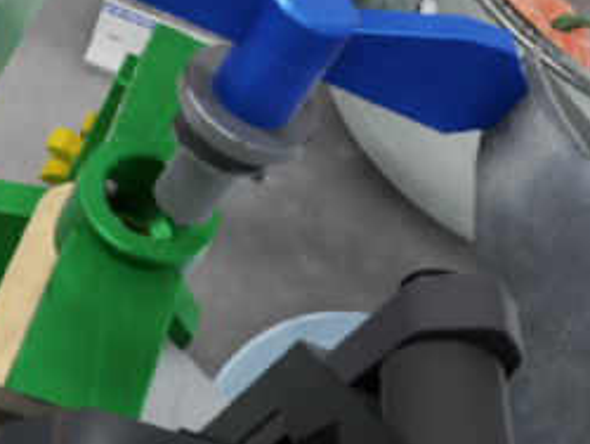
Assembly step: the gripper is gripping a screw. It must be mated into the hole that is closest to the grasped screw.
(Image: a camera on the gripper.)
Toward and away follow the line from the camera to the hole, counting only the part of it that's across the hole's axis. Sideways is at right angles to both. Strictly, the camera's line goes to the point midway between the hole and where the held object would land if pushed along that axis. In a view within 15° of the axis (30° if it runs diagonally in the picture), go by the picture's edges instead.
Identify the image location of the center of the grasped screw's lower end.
(181, 203)
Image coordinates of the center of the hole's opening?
(152, 193)
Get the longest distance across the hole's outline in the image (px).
100
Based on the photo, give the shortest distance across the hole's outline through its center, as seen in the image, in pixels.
77
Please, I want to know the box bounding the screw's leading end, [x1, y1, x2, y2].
[150, 177, 210, 230]
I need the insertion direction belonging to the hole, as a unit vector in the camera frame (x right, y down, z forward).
[-0.41, 0.64, 0.66]
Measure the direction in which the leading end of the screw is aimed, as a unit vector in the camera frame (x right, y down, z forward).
[-0.42, 0.67, 0.61]
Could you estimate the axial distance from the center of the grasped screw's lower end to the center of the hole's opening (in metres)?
0.0108
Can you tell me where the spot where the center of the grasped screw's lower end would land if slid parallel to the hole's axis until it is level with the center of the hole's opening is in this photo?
(160, 233)
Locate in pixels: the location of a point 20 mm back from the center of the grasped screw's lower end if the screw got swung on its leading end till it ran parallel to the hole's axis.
(223, 139)
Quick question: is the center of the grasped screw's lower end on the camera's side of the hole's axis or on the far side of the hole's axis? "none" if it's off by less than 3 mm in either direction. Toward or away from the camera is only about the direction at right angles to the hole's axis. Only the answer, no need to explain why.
Camera's side
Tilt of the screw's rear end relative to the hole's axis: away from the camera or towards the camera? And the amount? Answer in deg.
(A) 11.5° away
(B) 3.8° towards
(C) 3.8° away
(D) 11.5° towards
C
